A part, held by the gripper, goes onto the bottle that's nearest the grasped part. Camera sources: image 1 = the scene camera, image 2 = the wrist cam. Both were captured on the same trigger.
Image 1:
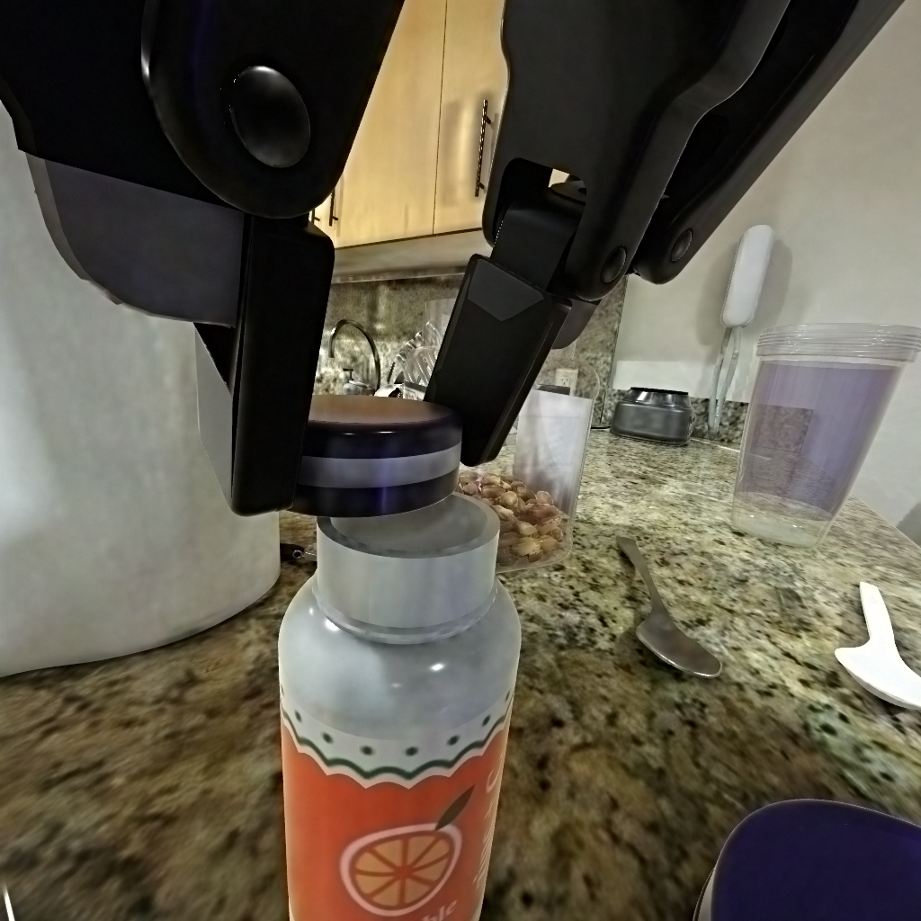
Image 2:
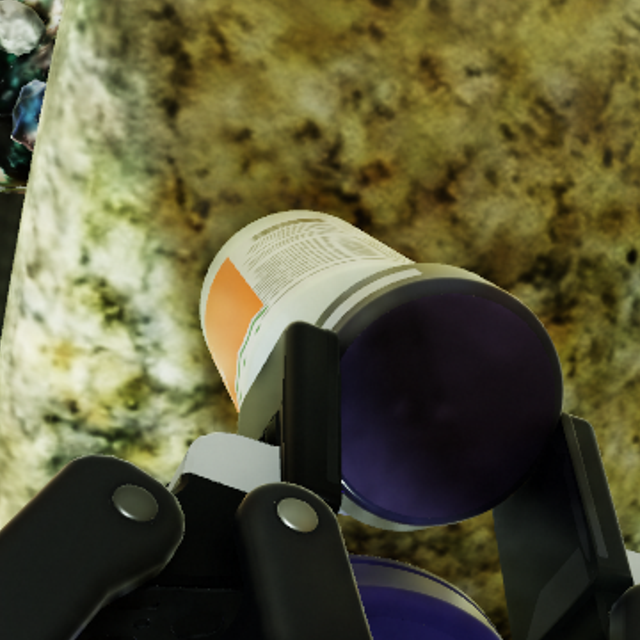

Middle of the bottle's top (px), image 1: [411, 513]
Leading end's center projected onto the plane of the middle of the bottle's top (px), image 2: [406, 372]
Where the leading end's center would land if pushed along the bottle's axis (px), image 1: [360, 504]
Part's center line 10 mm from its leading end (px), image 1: [360, 430]

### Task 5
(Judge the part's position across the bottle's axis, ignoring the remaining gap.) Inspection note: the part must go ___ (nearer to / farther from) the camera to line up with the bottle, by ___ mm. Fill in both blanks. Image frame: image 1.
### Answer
Nearer to, 4.7 mm

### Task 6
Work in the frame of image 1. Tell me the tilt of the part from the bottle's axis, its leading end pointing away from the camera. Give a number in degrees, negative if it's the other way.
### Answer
+1.2
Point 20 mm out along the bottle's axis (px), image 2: [455, 476]
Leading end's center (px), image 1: [361, 478]

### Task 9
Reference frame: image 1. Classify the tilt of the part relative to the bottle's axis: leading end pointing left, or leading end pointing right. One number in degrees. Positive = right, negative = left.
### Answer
+1.0
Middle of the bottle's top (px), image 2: [416, 435]
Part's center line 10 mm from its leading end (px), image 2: [434, 400]
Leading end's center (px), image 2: [416, 382]
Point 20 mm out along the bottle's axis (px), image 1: [417, 414]
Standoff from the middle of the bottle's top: 5.7 mm

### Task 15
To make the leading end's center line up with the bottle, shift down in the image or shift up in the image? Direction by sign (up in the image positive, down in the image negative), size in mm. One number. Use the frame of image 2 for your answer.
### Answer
-11.2

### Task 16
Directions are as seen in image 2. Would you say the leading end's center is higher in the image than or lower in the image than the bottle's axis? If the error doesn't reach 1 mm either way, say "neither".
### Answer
Higher
